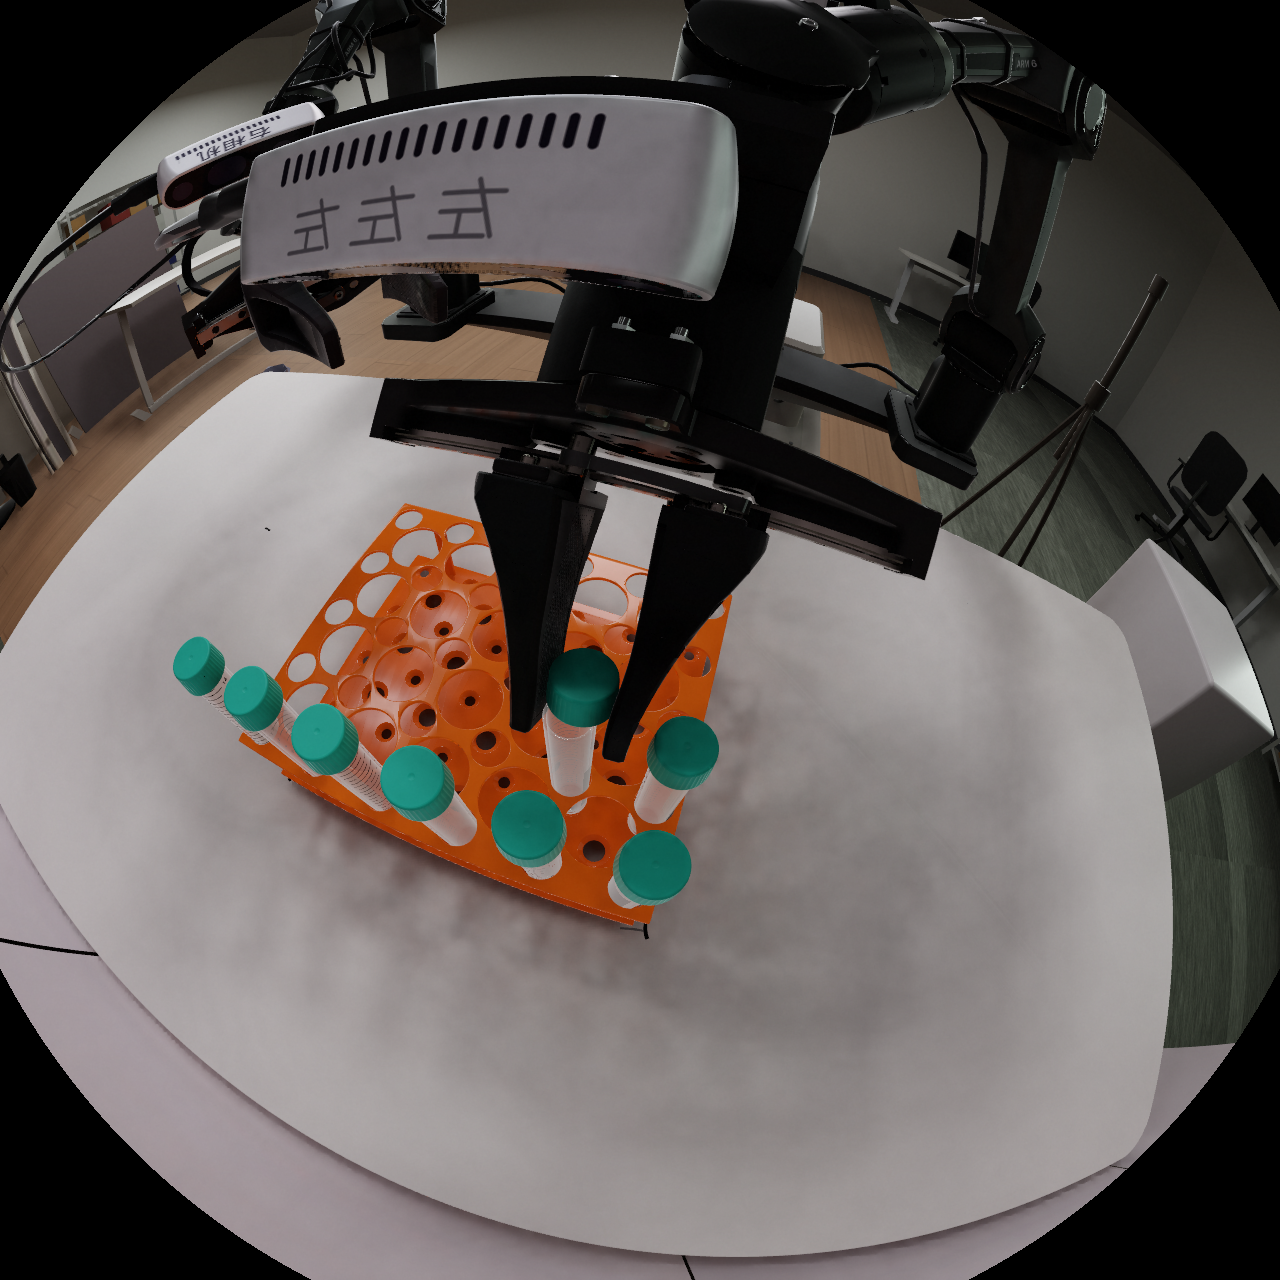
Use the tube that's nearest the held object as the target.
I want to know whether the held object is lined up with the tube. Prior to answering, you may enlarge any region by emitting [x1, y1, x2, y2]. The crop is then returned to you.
[480, 650, 630, 800]
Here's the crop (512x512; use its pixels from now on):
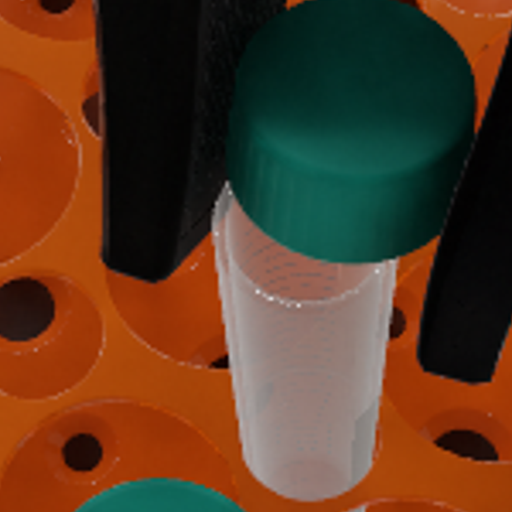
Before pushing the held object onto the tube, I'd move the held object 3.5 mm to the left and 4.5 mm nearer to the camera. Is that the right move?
No. Swing the held object's upper end 7 deg nearer to the camera, pivoting on its lower end. Then make that move, and slide it straight on.
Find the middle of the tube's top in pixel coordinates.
(306, 225)
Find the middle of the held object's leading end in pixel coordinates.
(349, 160)
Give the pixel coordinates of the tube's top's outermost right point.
(401, 228)
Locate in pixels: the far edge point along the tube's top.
(310, 141)
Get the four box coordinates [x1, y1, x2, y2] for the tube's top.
[213, 142, 401, 313]
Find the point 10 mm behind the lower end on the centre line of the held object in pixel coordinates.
(355, 91)
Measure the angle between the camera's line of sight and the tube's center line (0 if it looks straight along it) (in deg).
25
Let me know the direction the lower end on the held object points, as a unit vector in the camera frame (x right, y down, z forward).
[-0.15, 0.65, 0.74]
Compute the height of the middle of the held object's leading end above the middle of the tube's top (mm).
4.0
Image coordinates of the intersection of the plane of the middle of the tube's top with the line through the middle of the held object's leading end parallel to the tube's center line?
(347, 181)
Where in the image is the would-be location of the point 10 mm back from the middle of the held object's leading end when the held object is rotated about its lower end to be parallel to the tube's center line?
(352, 104)
